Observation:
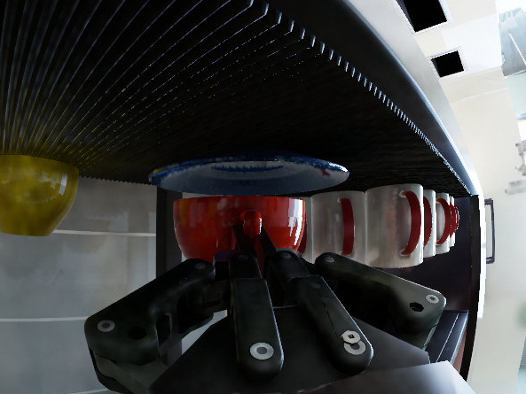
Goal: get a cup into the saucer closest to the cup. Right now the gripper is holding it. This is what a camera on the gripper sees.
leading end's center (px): (239, 202)
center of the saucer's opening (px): (246, 182)
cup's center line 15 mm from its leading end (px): (239, 223)
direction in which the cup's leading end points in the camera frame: [0.01, -0.99, 0.17]
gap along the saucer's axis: 0.0145 m
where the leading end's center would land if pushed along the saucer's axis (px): (238, 182)
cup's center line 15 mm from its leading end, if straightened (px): (239, 223)

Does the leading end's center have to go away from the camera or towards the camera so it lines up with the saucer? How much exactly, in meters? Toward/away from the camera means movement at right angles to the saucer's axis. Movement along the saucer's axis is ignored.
Hard to tell from this view: somewhere between 0.0040 m towards and 0.0150 m away. A closer look or another angle would help.

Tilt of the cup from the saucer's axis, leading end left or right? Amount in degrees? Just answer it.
right, 1.1°

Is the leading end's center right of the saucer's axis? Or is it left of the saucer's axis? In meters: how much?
left, 0.0055 m
